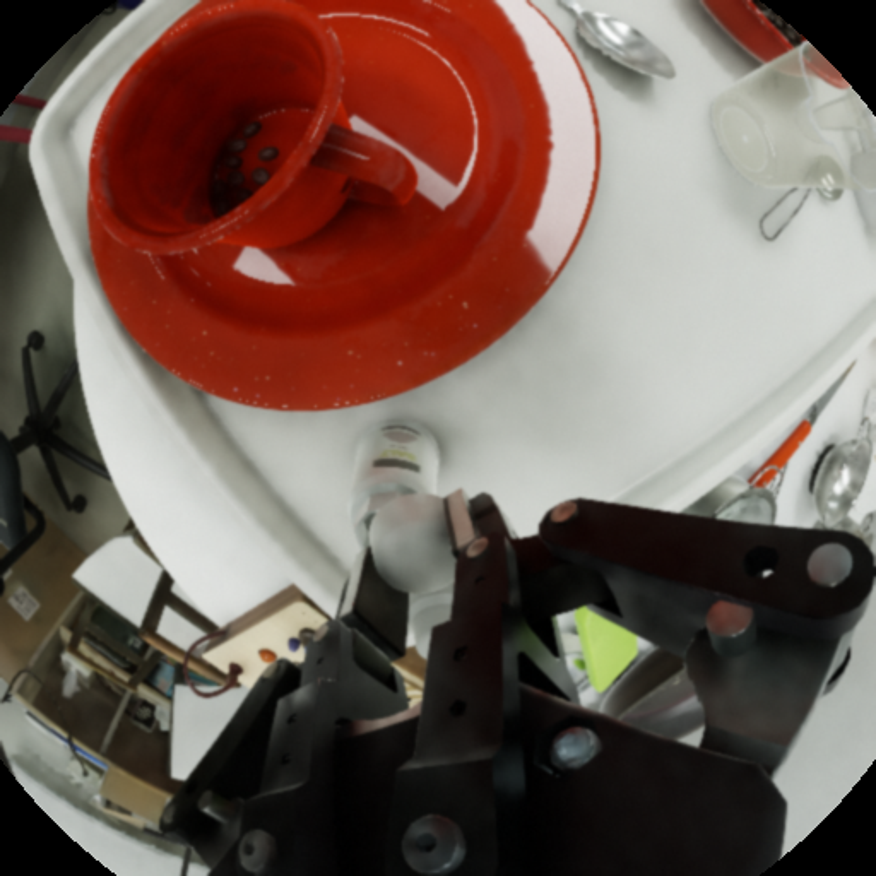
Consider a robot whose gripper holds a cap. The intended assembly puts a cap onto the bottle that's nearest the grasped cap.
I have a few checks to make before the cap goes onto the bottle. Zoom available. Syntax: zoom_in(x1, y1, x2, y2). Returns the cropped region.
zoom_in(330, 410, 540, 620)
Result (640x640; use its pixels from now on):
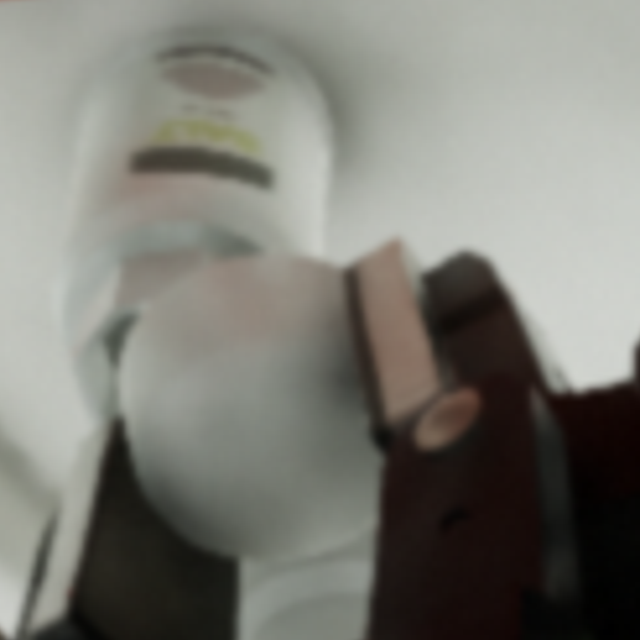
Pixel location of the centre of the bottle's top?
(177, 383)
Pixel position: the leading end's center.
(265, 379)
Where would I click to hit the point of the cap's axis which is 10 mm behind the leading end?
(275, 437)
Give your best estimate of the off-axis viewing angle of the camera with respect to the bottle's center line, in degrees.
37.9
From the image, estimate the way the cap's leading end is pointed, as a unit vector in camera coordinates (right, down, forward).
[-0.15, -0.38, 0.91]
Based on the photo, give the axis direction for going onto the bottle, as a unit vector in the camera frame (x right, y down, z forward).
[-0.05, -0.39, 0.92]
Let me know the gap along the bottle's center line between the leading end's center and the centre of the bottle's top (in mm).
10.9
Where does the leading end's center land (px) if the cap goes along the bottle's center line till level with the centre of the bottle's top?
(265, 323)
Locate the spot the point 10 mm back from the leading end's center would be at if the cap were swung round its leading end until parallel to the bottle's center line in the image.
(265, 438)
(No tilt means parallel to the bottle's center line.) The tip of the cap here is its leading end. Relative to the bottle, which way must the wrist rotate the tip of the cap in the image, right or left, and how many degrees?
Right, 5.8 degrees
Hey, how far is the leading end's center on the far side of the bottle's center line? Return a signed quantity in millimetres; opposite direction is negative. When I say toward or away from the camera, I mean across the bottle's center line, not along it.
-9.8
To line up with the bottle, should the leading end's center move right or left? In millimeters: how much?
10.1 mm left
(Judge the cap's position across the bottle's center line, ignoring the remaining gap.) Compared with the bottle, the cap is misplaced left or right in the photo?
Right
